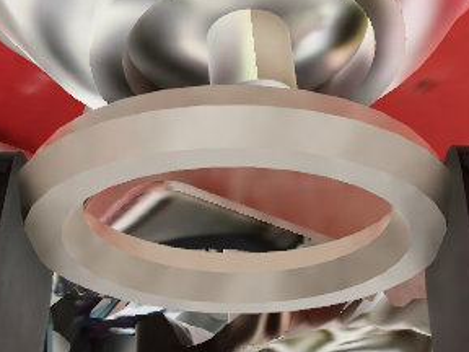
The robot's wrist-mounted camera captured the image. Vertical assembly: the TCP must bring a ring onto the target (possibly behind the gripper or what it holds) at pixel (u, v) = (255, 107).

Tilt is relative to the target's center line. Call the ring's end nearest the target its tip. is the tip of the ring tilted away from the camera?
no
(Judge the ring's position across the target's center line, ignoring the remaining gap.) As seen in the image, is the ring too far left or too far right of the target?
Too far left
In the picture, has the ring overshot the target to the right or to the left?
It has overshot to the left.
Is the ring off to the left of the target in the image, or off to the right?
It's off to the left.
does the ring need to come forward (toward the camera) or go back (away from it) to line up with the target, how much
forward, 7.9 mm
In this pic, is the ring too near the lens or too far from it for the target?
Too far
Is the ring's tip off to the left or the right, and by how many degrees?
The right, 5.7°
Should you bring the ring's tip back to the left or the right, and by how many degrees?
The left, 5.7°
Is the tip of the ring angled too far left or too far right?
Too far right
